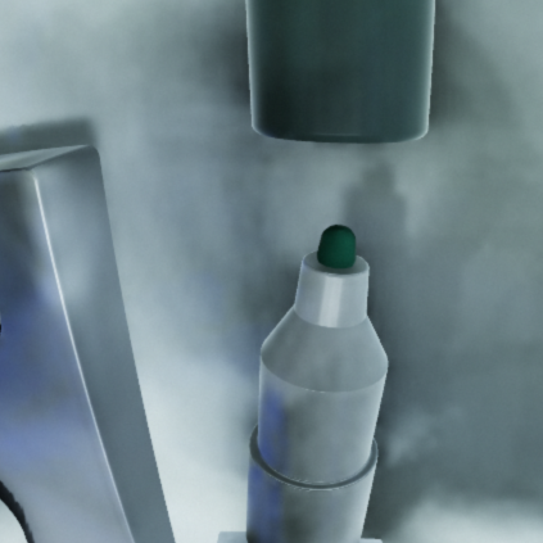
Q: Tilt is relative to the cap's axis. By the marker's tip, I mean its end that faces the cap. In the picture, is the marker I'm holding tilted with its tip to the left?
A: No
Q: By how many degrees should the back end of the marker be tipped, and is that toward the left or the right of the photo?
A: 5°, toward the right.
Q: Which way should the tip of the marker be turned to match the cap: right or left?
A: Left
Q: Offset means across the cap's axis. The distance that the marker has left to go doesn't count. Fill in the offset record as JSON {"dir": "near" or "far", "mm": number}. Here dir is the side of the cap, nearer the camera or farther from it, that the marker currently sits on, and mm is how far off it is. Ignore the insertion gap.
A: {"dir": "near", "mm": 2.7}
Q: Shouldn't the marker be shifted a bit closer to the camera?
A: No
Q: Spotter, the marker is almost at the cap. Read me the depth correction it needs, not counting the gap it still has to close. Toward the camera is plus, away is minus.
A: -2.7 mm
